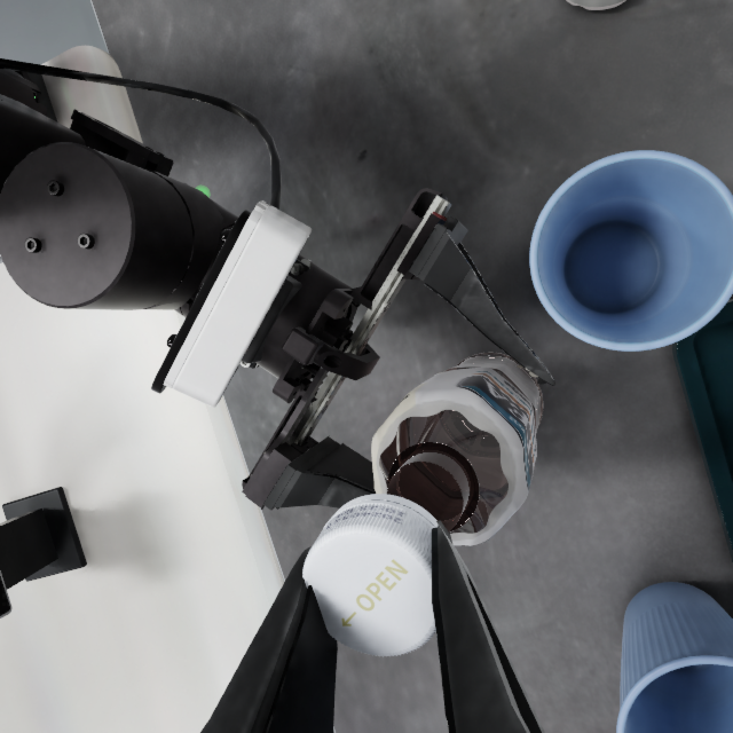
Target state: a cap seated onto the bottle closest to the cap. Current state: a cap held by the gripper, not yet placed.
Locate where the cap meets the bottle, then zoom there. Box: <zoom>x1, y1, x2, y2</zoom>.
<zoom>270, 340, 590, 660</zoom>
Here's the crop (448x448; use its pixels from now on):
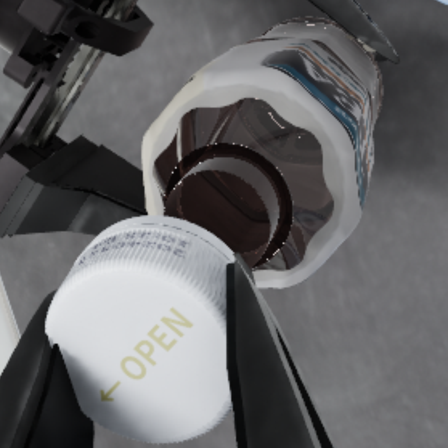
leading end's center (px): [164, 301]
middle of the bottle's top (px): [215, 224]
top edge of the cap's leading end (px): [161, 214]
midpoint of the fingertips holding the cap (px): [150, 297]
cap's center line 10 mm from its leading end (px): [148, 336]
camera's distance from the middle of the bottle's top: 19.6 cm
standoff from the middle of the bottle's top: 55.4 mm
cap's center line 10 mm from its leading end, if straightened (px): [147, 327]
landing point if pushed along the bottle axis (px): [230, 204]

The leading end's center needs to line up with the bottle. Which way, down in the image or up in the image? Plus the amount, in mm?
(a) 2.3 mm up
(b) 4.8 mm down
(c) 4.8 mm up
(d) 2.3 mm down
b

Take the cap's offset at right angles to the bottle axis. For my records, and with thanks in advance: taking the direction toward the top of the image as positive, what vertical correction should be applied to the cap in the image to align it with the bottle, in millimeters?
-4.8 mm

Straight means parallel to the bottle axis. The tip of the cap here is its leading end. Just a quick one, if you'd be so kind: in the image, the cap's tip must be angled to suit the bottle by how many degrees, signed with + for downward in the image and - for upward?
+9°

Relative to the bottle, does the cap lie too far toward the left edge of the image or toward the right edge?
It lies too far toward the right edge.

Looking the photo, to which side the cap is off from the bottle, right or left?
Right

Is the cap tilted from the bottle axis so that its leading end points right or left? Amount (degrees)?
1° left
